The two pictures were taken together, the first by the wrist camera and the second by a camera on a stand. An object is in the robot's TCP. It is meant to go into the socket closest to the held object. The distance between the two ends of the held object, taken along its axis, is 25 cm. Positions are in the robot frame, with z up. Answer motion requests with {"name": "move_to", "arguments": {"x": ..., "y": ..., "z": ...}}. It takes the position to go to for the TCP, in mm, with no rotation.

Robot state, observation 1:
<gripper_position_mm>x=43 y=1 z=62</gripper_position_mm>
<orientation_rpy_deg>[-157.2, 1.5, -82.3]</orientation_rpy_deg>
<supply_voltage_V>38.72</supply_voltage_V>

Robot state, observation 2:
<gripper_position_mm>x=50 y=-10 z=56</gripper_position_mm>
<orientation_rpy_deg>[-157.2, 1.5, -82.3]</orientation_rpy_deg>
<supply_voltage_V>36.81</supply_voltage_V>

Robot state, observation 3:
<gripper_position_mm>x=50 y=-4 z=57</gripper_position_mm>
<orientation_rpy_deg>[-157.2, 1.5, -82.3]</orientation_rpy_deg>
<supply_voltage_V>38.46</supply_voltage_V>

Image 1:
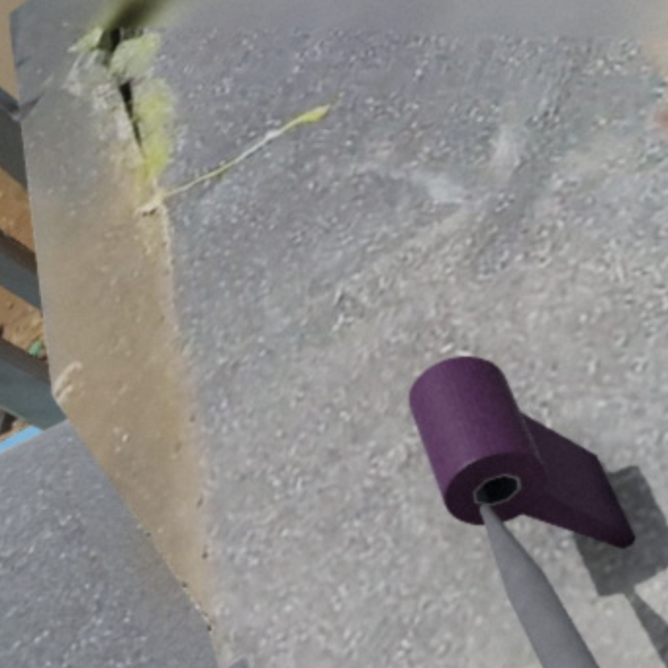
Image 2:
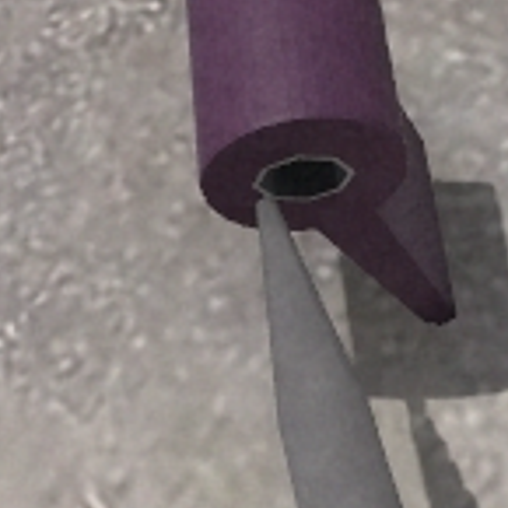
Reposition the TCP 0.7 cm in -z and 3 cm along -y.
{"name": "move_to", "arguments": {"x": 50, "y": -34, "z": 50}}

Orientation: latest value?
[-157.2, 1.5, -82.3]
